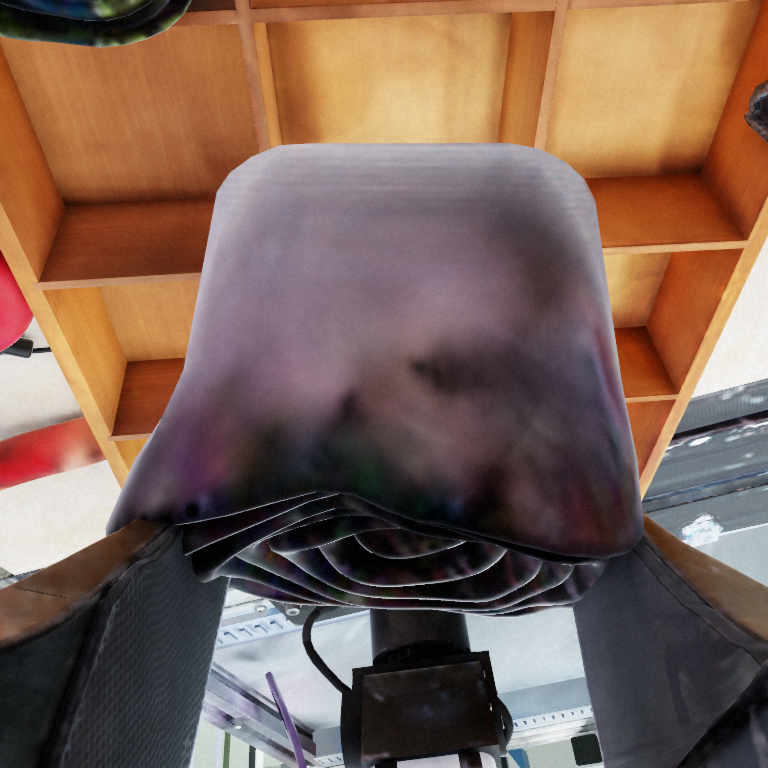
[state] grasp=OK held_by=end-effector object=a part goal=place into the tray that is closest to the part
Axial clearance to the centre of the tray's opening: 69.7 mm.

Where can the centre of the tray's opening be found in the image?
(404, 154)

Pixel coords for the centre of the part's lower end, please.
(401, 274)

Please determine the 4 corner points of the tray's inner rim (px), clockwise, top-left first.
(251, 22), (556, 7), (517, 253), (287, 268)

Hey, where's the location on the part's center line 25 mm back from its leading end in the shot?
(399, 369)

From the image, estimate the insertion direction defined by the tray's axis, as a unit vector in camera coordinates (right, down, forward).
[-0.09, -0.74, 0.67]

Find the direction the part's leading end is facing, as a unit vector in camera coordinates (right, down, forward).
[0.03, -0.89, 0.46]

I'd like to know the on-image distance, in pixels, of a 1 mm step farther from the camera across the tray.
2.9

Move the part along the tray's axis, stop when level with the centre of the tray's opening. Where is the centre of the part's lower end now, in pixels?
(376, 123)

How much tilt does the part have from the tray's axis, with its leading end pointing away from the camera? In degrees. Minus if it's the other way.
-14

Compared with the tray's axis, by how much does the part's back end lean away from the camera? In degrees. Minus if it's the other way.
14

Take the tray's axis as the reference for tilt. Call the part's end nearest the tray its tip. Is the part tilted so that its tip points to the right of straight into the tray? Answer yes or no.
yes

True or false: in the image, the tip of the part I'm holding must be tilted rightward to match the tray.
False

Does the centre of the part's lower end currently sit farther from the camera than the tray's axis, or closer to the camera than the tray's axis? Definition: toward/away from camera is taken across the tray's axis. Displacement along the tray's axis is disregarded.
closer

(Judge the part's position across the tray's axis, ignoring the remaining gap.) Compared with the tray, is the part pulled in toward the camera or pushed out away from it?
Pulled in

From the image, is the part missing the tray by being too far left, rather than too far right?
Yes

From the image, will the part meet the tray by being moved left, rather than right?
No

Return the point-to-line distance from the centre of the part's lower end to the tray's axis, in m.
0.0135
